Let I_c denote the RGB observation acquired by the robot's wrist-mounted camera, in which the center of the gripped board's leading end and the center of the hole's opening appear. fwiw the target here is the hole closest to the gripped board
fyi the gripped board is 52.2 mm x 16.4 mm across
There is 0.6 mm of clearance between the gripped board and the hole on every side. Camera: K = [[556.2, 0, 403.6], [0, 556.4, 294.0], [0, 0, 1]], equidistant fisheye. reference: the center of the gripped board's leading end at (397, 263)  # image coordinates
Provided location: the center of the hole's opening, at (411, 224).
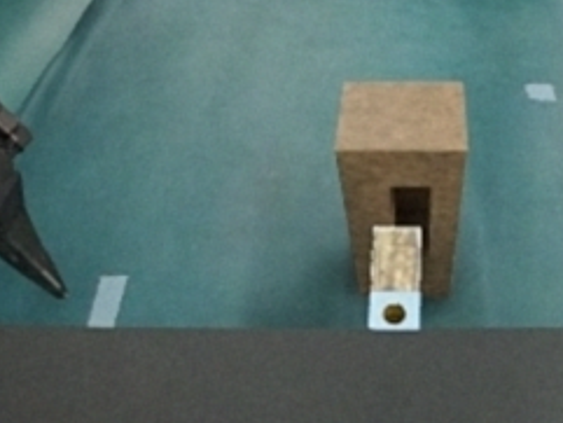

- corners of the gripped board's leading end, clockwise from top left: (374, 227), (419, 228), (415, 291), (379, 291)
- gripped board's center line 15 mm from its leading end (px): (396, 296)
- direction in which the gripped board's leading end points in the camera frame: [0.02, -0.90, 0.44]
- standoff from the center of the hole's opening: 25.2 mm
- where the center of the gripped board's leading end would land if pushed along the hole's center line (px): (399, 212)

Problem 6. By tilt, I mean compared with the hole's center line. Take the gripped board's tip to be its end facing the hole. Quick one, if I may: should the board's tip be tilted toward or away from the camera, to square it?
Away

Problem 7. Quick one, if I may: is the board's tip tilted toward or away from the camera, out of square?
Toward

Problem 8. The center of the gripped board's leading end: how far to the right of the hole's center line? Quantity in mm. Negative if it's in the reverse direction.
-5.3

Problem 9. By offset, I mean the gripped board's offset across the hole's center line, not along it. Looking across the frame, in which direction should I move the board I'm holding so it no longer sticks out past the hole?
To the right.

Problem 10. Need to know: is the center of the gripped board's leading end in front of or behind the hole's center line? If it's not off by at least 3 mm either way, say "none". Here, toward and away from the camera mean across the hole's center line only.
in front

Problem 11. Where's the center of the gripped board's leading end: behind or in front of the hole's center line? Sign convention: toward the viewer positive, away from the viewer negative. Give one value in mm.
8.4

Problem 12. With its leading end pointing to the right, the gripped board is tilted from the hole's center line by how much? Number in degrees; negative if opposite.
0
